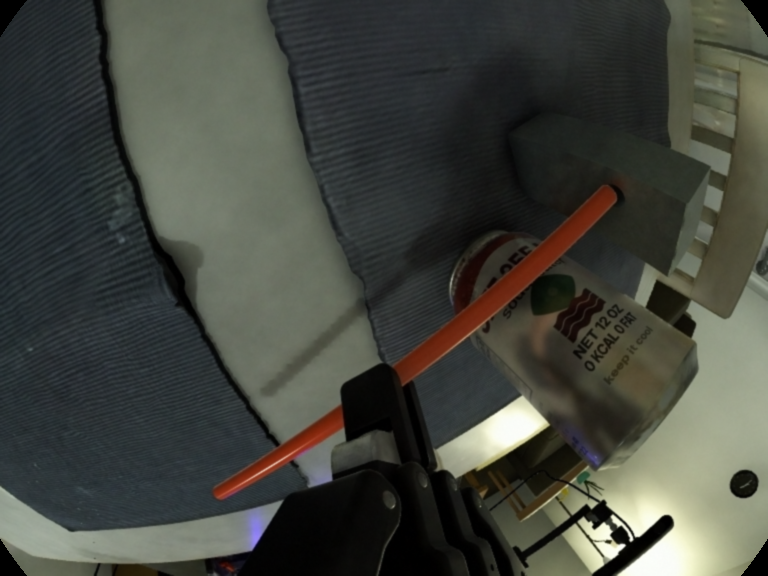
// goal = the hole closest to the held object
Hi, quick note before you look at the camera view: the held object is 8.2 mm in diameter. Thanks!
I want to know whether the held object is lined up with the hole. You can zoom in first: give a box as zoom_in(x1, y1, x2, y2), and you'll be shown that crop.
zoom_in(560, 160, 660, 260)
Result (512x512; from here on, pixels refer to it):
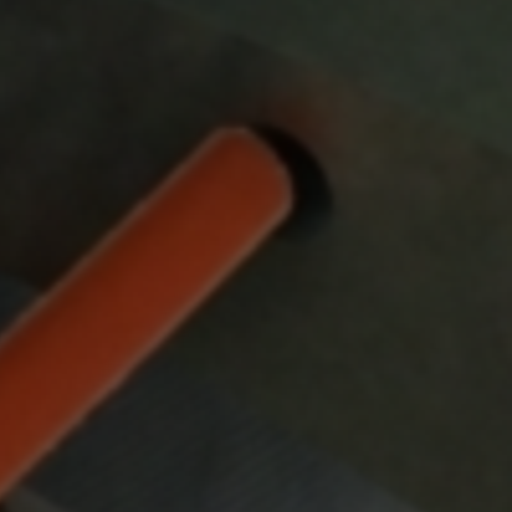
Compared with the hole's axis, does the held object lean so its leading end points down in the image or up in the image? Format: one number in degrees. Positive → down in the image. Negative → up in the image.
-0.8
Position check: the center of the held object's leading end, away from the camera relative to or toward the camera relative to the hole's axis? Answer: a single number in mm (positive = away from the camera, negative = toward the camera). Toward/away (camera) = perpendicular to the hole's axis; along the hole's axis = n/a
-1
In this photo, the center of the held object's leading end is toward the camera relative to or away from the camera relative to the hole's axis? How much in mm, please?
toward, 1 mm
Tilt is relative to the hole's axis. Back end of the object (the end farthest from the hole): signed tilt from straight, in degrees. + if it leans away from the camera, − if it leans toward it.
9.1°
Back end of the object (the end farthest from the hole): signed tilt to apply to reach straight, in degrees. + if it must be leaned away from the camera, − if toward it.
-9.1°
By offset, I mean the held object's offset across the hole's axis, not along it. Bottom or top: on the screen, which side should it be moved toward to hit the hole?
bottom
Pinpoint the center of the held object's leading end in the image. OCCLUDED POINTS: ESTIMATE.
(252, 171)
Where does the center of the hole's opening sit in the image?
(278, 184)
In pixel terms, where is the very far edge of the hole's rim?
(247, 213)
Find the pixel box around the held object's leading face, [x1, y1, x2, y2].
[211, 125, 293, 216]
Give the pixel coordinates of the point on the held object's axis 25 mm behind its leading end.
(53, 366)
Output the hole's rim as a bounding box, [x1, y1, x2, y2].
[224, 122, 333, 244]
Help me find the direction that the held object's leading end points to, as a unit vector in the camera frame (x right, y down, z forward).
[0.76, -0.63, -0.13]
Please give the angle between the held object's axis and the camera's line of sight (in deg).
55.4 degrees
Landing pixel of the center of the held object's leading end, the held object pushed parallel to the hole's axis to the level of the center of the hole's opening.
(264, 160)
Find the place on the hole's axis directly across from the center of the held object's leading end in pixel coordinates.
(266, 195)
